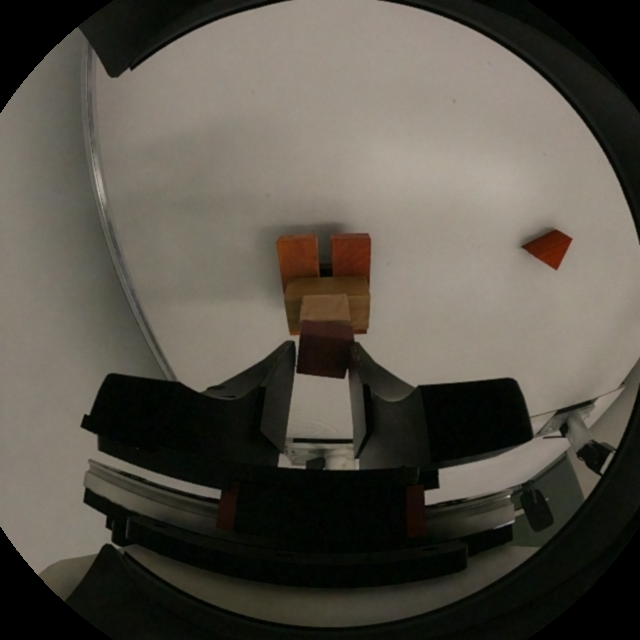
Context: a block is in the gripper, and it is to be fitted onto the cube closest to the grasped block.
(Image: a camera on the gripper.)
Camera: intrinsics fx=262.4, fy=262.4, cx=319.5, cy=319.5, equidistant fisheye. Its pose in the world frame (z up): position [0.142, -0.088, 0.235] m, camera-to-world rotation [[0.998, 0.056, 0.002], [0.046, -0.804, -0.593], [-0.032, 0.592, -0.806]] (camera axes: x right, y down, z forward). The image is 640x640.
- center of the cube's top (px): [325, 340]
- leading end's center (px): [324, 342]
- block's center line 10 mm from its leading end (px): [324, 353]
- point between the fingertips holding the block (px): [323, 338]
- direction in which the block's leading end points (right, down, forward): [0.04, -0.52, 0.85]
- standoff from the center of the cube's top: 2.4 mm
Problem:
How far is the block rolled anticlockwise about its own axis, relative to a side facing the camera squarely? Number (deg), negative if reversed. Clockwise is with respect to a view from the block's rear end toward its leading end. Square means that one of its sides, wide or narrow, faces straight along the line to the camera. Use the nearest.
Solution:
-6.0
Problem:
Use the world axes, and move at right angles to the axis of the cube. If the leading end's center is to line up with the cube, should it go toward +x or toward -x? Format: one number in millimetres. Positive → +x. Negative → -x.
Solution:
0.6
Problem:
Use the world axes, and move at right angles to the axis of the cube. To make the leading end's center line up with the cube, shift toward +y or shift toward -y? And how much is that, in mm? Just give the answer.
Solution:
0.0 mm
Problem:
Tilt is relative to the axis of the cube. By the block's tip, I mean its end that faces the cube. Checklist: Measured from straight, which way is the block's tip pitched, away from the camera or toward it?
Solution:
The tip is pitched 5.0° away from the camera.
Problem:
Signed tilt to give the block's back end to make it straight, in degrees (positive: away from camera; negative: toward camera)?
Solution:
+5.0°
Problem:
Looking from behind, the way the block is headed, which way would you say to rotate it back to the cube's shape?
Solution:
Counterclockwise.
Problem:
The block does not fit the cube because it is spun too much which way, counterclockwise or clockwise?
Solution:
clockwise
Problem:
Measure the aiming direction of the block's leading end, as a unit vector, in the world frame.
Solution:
[0.01, -0.09, -1.00]
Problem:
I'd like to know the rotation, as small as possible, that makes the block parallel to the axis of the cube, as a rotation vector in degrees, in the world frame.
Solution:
[5, 1, 0]
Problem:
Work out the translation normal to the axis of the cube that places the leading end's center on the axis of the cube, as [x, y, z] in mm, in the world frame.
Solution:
[0.6, 0.0, 0.0]
